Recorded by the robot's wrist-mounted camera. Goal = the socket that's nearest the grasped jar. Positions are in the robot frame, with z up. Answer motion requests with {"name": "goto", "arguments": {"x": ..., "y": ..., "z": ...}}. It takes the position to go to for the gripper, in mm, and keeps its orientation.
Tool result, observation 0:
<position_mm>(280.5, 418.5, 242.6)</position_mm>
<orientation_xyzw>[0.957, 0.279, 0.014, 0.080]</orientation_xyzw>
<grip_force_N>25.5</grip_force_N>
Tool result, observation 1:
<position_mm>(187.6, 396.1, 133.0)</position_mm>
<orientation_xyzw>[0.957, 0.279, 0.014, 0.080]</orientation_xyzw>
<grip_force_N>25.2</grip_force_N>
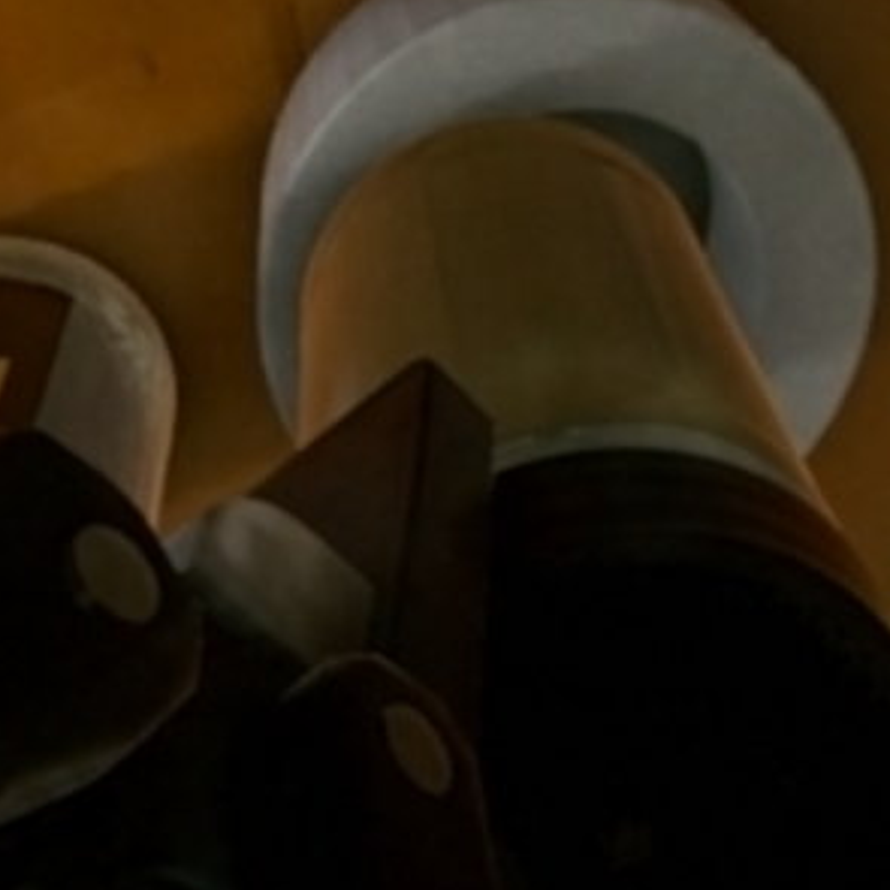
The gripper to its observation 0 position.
{"name": "goto", "arguments": {"x": 280.5, "y": 418.5, "z": 242.6}}

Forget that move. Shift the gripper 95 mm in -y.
{"name": "goto", "arguments": {"x": 187.6, "y": 301.1, "z": 133.0}}
